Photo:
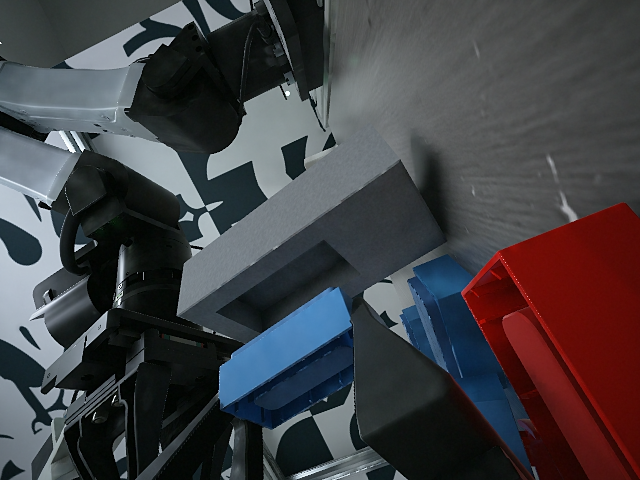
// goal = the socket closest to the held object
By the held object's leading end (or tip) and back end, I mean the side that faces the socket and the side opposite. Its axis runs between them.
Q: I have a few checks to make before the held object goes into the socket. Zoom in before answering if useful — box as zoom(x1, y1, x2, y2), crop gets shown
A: zoom(150, 170, 410, 430)
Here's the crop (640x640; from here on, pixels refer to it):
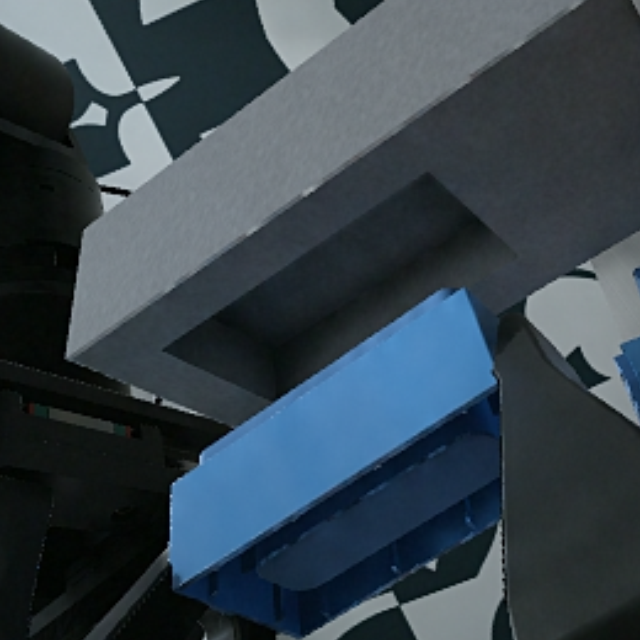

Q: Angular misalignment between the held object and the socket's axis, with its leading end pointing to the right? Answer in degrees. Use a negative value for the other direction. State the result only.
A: -1

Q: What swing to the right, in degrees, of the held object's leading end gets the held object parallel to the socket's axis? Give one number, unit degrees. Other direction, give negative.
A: 1

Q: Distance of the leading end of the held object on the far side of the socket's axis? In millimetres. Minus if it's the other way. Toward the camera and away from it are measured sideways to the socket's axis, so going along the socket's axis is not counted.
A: 4.0

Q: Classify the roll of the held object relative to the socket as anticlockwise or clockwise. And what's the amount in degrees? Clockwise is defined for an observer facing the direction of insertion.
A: Clockwise, 1 deg

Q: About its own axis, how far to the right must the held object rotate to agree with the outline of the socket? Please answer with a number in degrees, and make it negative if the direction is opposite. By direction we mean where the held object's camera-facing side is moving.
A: -1

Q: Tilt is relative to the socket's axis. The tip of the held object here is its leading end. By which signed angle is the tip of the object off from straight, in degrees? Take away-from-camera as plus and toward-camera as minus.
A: +7°

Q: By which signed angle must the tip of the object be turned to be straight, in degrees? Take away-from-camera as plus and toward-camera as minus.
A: -7°
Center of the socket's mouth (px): (342, 302)
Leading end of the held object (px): (362, 402)
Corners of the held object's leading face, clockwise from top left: (192, 455), (451, 279), (527, 351), (289, 504)
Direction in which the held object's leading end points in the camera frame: [-0.22, -0.57, 0.79]
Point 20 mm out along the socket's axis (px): (358, 390)
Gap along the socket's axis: 20.3 mm
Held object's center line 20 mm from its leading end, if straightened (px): (381, 509)
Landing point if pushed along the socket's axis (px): (346, 314)
